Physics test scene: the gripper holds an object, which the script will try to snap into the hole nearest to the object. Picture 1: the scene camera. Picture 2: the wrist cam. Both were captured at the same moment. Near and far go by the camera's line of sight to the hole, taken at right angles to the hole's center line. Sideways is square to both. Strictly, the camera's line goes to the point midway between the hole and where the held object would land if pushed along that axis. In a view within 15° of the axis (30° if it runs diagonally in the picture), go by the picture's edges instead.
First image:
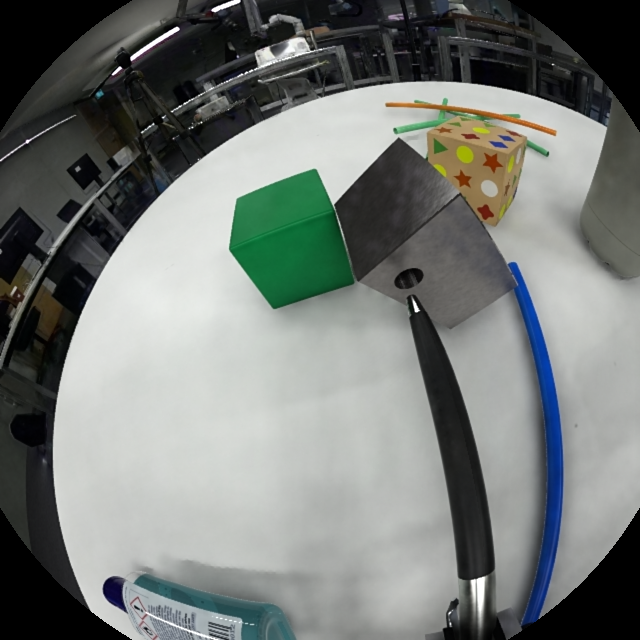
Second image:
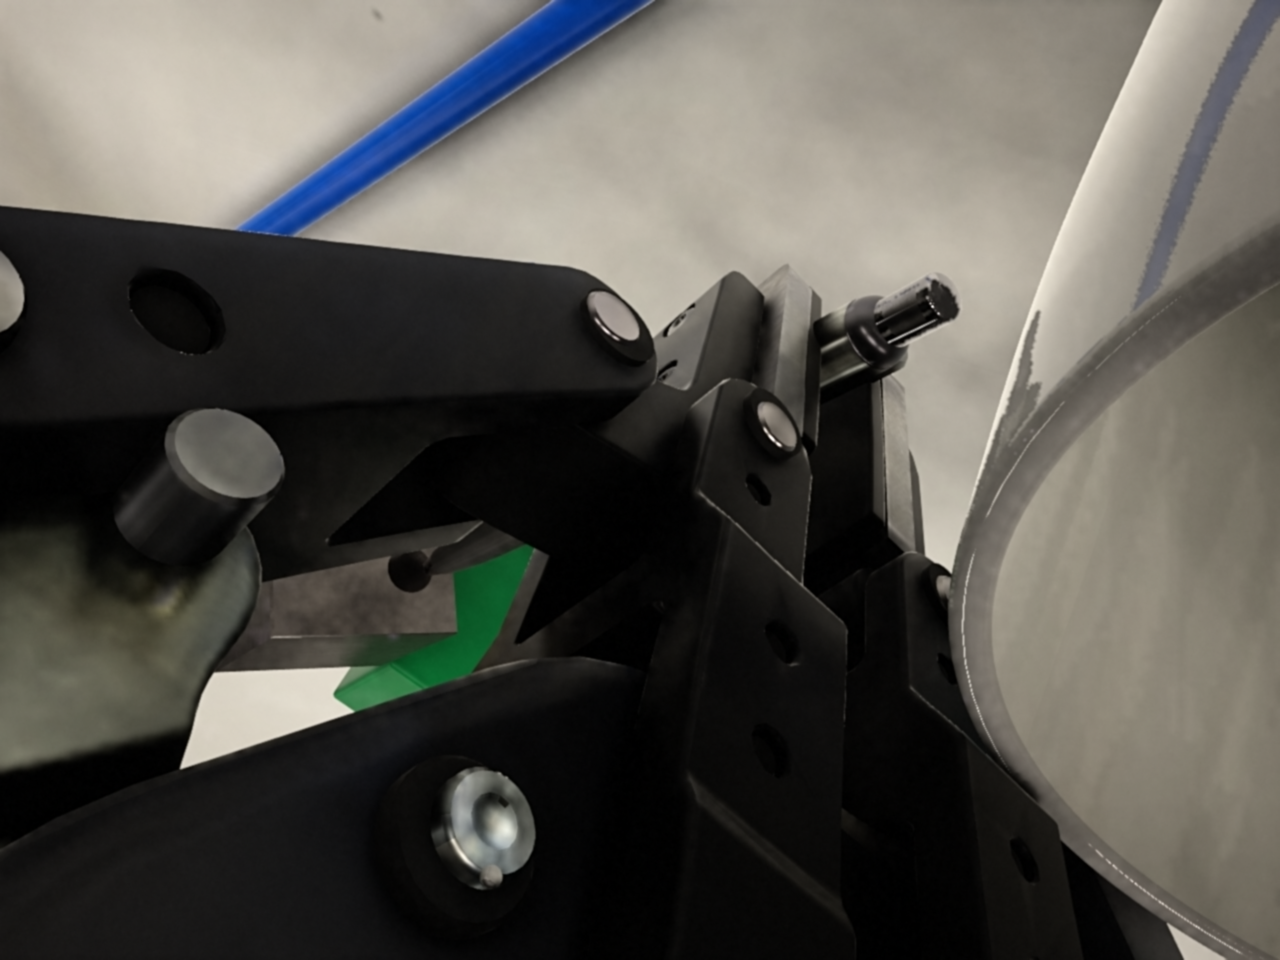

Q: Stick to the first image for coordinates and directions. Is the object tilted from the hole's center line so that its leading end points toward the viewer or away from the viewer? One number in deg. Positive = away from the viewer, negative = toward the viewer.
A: 1

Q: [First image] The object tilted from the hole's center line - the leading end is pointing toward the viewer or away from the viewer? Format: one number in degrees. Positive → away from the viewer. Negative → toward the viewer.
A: 1

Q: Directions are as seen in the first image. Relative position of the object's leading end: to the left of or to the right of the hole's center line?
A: Left

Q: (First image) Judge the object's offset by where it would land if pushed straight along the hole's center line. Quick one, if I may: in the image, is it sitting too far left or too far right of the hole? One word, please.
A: left

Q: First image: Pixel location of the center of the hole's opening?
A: (409, 279)

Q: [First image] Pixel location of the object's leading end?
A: (410, 296)

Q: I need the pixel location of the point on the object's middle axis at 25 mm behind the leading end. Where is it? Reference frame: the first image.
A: (438, 375)

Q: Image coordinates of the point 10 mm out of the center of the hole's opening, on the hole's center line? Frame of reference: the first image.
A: (419, 304)

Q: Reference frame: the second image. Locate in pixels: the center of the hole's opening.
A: (410, 569)

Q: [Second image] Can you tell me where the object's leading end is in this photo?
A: (429, 568)

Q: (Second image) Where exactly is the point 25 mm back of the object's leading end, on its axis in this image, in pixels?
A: (483, 539)

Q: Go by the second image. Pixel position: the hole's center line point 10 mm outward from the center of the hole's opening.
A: (429, 558)

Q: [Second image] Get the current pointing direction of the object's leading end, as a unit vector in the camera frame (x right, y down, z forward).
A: [-0.56, 0.28, 0.78]

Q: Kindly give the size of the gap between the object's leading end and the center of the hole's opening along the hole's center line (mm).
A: 6.8 mm

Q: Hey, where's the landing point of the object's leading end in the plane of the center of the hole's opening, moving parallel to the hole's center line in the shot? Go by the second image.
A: (416, 575)

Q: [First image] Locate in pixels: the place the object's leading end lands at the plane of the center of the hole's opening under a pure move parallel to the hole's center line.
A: (403, 279)
